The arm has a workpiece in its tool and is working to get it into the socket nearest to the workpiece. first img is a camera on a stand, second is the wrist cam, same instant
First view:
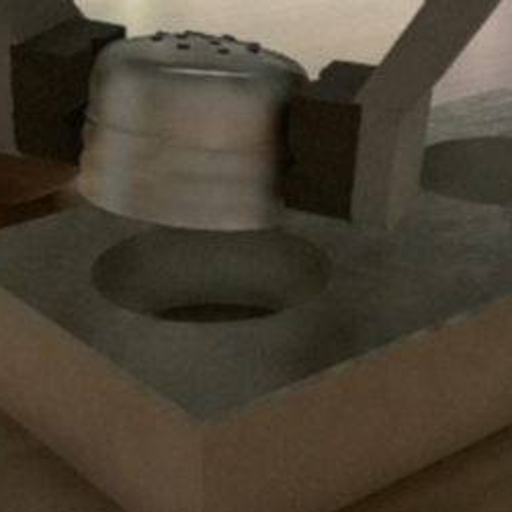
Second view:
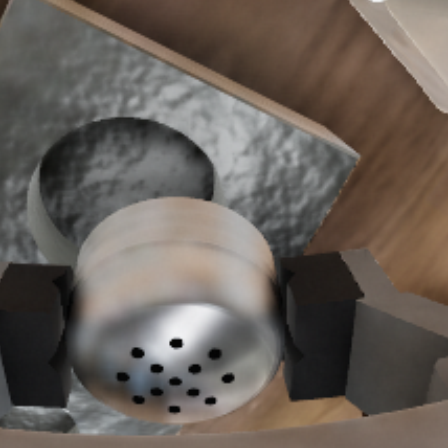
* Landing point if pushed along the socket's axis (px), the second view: (172, 263)
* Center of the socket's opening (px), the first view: (211, 268)
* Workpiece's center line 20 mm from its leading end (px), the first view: (205, 55)
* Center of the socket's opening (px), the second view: (126, 213)
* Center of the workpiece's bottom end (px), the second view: (175, 280)
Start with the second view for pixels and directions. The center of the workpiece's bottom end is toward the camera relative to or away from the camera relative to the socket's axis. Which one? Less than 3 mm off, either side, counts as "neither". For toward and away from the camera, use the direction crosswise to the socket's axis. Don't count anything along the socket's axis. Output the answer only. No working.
Away
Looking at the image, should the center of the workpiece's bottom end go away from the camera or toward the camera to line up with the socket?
Toward
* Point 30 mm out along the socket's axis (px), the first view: (205, 51)
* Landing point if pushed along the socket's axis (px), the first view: (192, 234)
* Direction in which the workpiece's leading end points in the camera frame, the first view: [-0.10, 0.91, 0.39]
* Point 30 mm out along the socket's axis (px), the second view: (124, 311)
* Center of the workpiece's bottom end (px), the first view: (190, 195)
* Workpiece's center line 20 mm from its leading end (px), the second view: (175, 368)
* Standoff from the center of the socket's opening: 6 mm
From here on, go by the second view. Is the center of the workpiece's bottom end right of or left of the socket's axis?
Right
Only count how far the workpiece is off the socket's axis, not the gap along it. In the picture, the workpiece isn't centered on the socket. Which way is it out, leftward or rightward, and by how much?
Rightward, 7 mm
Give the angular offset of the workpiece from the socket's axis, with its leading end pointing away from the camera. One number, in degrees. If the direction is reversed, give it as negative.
-8
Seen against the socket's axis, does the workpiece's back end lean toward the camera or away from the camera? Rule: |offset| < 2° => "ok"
Away
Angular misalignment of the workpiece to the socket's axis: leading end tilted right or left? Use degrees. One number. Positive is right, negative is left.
+5
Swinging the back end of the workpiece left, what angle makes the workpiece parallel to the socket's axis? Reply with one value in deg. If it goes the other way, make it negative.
-5
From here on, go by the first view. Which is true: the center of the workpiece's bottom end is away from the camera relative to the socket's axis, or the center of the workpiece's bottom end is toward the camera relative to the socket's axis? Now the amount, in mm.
Away, 12 mm
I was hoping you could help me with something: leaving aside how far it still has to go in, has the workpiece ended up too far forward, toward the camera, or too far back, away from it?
back
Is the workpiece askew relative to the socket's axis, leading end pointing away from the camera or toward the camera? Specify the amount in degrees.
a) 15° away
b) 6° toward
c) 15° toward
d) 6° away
b
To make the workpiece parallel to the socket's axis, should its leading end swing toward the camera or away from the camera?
Away
